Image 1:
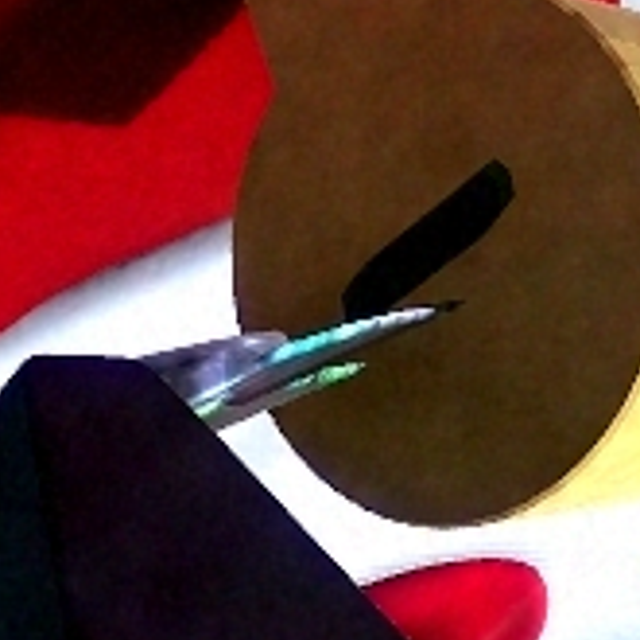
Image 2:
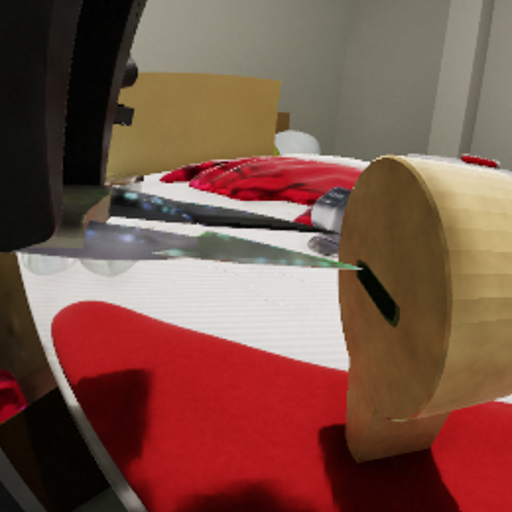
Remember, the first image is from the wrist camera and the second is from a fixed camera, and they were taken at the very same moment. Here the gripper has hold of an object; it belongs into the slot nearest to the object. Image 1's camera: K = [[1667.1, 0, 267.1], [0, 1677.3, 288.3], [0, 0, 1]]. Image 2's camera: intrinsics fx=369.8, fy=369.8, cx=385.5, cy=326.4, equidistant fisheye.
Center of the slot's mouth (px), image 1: (424, 248)
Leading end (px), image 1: (420, 330)
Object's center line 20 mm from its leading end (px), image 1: (296, 373)
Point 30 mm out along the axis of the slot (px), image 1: (215, 233)
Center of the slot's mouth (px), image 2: (374, 289)
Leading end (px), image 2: (355, 251)
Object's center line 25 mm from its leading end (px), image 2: (227, 231)
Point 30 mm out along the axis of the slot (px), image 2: (231, 299)
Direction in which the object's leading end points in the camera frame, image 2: [0.84, 0.06, 0.53]
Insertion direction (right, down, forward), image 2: [0.91, -0.09, 0.40]
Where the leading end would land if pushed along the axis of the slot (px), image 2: (382, 251)
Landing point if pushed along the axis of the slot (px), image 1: (456, 330)

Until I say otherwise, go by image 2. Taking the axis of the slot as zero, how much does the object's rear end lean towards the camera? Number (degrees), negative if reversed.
7.6

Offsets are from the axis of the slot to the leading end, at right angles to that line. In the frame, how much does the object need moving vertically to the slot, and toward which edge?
8 mm, toward the bottom edge

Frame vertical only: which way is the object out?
Toward the top

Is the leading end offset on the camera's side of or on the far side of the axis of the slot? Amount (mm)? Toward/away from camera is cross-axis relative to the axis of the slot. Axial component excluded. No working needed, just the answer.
5 mm to the camera's side

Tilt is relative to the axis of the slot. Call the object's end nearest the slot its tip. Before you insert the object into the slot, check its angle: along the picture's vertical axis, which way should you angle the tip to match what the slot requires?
Up

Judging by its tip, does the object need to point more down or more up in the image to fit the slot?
up

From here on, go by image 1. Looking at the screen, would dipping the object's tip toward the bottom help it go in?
Yes
